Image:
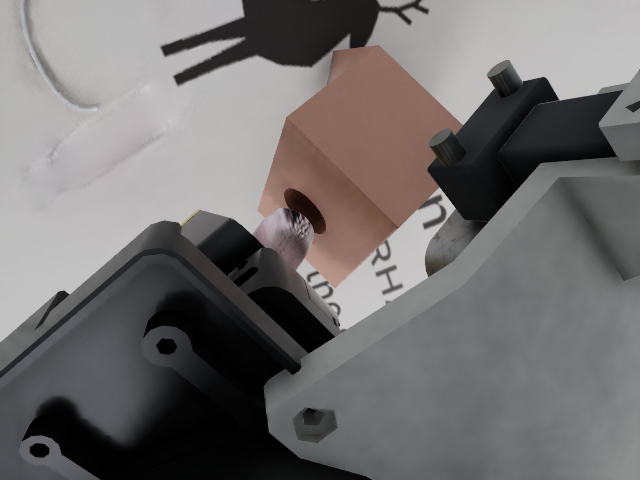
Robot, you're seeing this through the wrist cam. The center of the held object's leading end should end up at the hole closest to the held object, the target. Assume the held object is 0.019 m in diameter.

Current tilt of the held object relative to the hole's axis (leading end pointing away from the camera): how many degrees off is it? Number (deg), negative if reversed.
11.4

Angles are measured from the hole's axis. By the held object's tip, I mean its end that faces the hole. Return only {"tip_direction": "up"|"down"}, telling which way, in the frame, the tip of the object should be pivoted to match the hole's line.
{"tip_direction": "down"}

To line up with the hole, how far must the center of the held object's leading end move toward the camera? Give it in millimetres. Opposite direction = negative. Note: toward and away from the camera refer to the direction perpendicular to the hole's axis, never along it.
-0.1

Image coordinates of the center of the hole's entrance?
(304, 211)

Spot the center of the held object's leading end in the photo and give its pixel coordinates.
(296, 221)

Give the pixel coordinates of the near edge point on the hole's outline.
(313, 203)

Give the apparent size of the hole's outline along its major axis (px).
58 px

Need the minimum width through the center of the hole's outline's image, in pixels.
23 px

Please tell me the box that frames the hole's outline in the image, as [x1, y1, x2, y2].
[283, 188, 326, 234]

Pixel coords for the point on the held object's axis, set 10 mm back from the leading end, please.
(281, 241)

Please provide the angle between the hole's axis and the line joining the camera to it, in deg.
66.6°

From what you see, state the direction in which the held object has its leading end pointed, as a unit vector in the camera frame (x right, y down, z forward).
[0.46, -0.71, 0.54]

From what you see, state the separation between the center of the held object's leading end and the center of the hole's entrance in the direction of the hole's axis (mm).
5.0 mm

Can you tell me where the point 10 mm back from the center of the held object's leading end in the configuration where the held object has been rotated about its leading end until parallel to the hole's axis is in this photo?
(275, 239)
